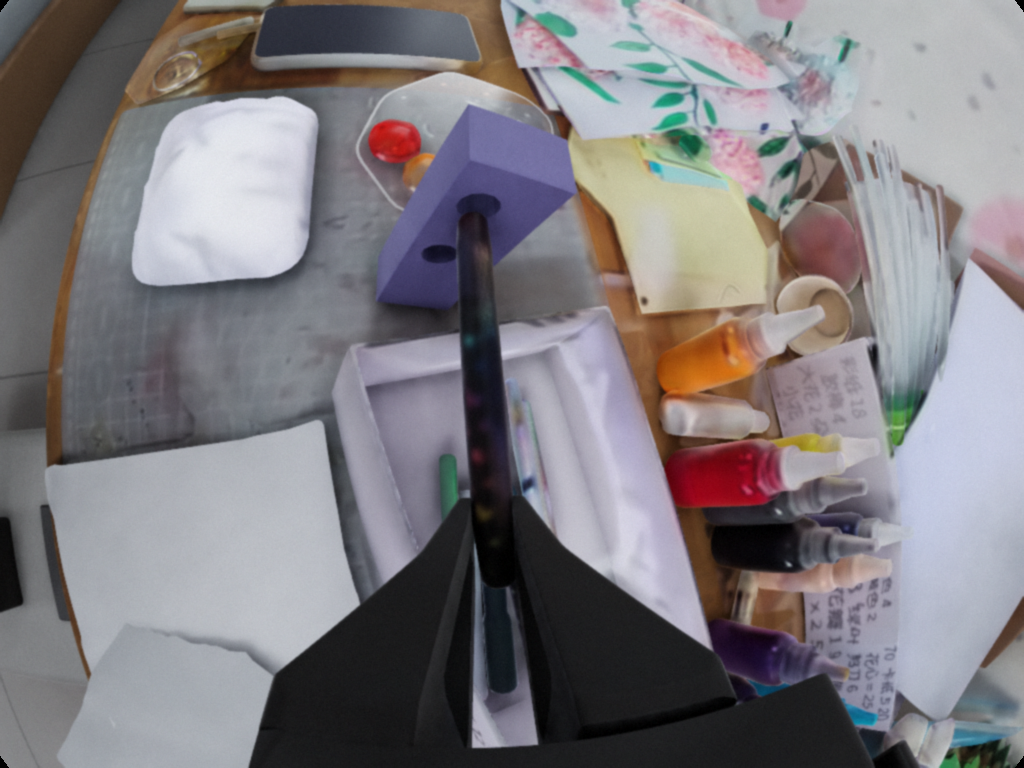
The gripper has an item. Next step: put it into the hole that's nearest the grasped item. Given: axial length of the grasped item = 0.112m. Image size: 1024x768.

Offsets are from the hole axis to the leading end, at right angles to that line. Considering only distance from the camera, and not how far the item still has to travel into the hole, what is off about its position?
It is too far from the camera
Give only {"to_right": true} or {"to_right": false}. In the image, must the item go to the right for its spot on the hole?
{"to_right": true}
